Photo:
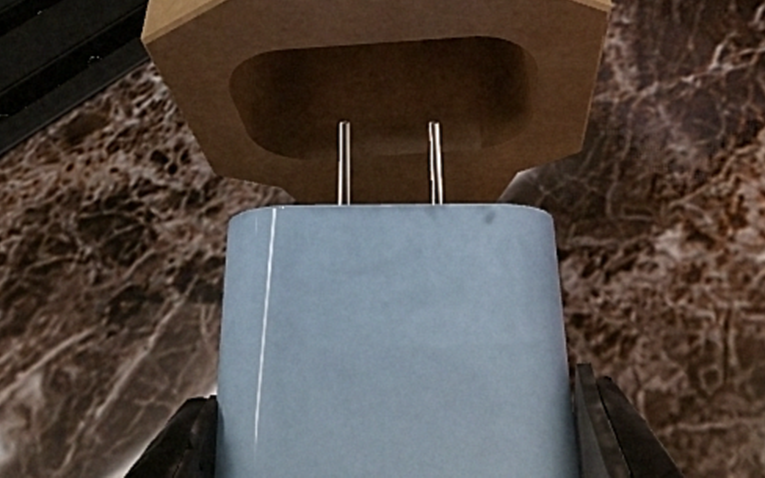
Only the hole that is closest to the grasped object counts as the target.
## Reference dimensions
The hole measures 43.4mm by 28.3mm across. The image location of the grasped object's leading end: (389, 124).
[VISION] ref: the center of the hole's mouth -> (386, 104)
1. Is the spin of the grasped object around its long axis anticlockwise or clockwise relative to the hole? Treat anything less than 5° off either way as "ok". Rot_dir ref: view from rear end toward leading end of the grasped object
Clockwise

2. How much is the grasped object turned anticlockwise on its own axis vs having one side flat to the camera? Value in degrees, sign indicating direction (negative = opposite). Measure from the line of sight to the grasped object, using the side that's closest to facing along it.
-3

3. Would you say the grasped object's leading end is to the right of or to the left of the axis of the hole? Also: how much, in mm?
Right, 0.3 mm

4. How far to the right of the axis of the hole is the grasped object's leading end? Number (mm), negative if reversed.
0.3

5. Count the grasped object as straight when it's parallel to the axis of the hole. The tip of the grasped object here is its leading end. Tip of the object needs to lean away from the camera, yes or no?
Yes

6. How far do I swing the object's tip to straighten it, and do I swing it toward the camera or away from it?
11°, away from the camera

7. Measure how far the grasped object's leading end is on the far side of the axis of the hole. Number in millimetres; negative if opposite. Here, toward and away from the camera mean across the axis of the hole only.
1.6
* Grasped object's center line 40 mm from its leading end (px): (394, 421)
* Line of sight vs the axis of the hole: 55°
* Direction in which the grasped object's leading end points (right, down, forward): [-0.03, -0.91, 0.41]
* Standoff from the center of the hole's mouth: 2.5 mm
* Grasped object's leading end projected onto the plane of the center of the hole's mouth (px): (388, 110)
